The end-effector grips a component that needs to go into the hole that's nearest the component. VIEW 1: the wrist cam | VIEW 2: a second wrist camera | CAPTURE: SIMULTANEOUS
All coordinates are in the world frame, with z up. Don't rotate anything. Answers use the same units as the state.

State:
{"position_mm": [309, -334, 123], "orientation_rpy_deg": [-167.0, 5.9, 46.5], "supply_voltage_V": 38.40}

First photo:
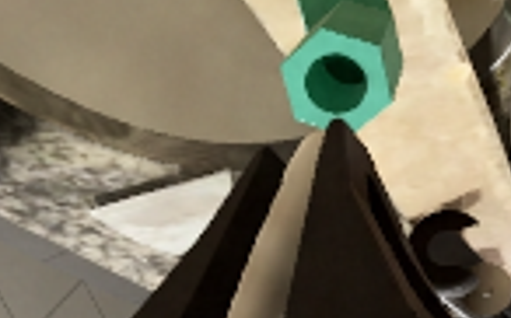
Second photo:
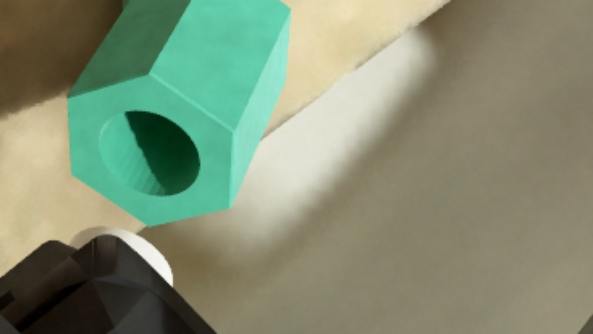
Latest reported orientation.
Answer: [-167.0, 5.9, 46.5]
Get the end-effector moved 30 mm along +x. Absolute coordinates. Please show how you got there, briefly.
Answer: Now at [309, -334, 123]
Move by [30, 0, 0]
x: 309 + 30 = 339
y: -334 + 0 = -334
z: 123 + 0 = 123
Answer: [339, -334, 123]
